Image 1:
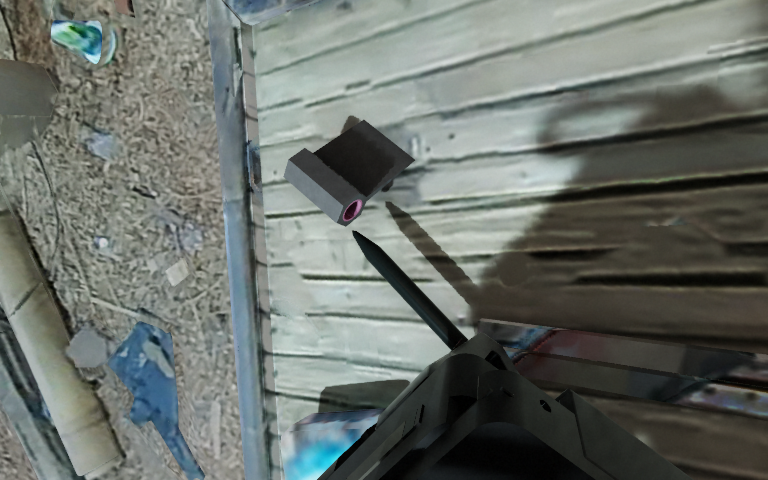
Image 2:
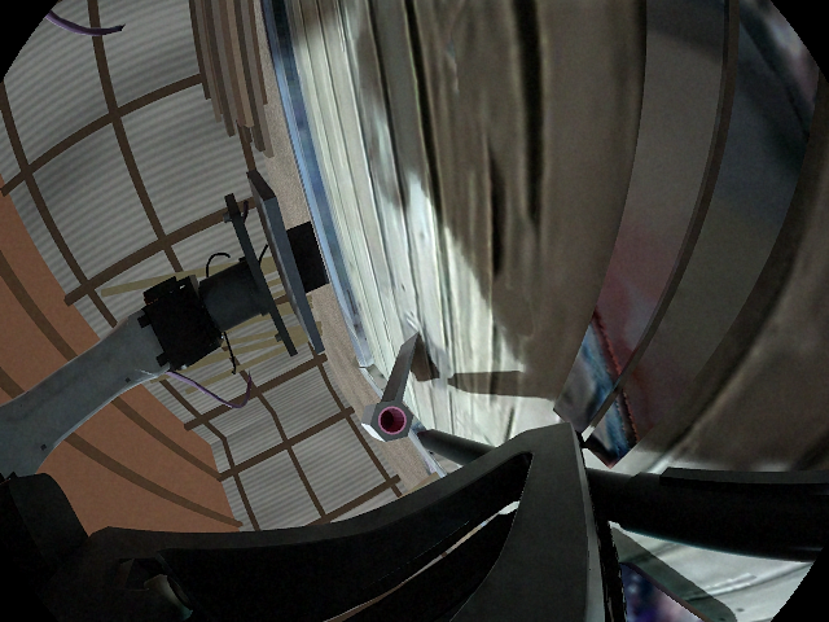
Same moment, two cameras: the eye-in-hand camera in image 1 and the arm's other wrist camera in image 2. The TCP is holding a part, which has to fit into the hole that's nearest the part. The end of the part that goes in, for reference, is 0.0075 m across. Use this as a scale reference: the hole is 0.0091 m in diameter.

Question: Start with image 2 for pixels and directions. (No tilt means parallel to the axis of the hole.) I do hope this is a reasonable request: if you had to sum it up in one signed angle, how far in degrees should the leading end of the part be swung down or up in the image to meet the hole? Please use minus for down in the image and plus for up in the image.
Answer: -5°
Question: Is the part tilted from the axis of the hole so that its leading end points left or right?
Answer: left
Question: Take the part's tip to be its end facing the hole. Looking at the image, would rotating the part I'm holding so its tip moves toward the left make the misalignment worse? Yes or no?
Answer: Yes
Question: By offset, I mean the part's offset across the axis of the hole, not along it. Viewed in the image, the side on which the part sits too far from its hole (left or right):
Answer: Right
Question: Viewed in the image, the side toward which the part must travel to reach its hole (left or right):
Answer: Left
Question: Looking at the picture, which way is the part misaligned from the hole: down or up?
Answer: Down
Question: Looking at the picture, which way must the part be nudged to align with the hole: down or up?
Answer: Up
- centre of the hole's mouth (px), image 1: (352, 210)
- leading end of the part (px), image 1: (351, 229)
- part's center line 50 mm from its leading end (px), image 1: (434, 317)
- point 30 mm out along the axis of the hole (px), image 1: (406, 256)
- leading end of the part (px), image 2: (417, 434)
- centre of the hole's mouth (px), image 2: (392, 420)
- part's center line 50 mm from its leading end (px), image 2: (489, 460)
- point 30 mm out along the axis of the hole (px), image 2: (413, 421)
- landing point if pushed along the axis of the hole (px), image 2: (416, 434)
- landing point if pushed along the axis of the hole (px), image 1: (349, 228)
